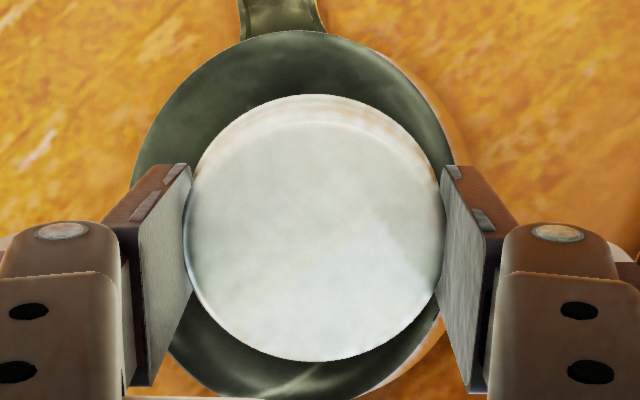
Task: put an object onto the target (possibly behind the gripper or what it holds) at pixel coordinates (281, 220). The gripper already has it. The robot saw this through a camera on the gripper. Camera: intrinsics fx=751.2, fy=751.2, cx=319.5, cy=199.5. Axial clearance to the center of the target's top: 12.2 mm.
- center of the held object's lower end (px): (314, 220)
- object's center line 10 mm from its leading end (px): (314, 240)
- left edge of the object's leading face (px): (186, 227)
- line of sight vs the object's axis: 18 degrees
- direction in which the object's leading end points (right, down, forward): [-0.01, -0.29, 0.96]
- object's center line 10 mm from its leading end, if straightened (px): (304, 220)
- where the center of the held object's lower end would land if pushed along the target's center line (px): (324, 220)

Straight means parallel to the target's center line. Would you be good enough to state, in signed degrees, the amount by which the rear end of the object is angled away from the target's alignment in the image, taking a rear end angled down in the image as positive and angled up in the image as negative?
+18°

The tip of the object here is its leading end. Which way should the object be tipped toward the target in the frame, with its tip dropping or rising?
dropping

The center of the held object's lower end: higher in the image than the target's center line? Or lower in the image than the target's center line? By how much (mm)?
lower, 0.1 mm

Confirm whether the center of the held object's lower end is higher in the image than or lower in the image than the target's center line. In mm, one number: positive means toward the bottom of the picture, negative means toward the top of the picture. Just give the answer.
+0.1

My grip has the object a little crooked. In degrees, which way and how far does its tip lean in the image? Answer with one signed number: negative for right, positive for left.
9°

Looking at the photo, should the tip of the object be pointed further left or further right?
It should be pointed further right.
